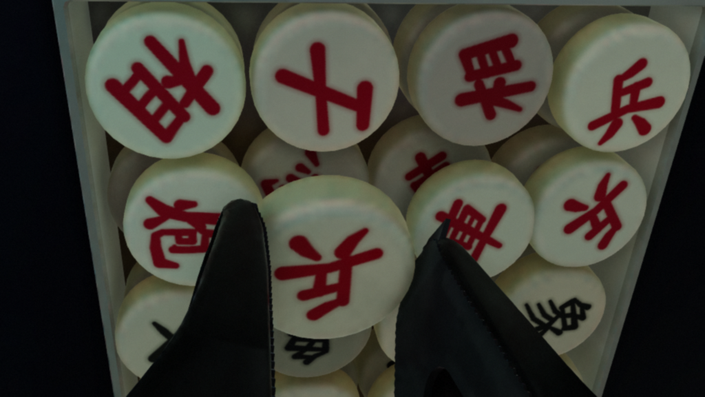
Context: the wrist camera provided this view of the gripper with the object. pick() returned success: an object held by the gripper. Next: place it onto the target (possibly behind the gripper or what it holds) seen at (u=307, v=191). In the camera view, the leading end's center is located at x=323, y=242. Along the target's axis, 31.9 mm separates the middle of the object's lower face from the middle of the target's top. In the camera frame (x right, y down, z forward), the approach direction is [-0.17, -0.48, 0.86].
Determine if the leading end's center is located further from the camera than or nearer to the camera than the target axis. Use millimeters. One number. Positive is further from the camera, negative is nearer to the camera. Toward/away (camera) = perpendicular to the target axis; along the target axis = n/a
-8.2

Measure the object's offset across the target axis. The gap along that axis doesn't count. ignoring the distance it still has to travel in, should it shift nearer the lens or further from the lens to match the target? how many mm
further from the lens, 8.2 mm

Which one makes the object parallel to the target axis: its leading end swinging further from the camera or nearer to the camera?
Further

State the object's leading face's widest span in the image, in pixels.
167 px

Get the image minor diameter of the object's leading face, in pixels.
133 px

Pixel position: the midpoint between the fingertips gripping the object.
x=336, y=247

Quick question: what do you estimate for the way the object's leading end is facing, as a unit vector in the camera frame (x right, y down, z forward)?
[-0.12, -0.54, 0.83]

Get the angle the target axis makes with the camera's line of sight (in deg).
29°

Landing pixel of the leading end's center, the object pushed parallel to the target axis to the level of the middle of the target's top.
x=301, y=155

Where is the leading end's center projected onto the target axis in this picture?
x=330, y=283
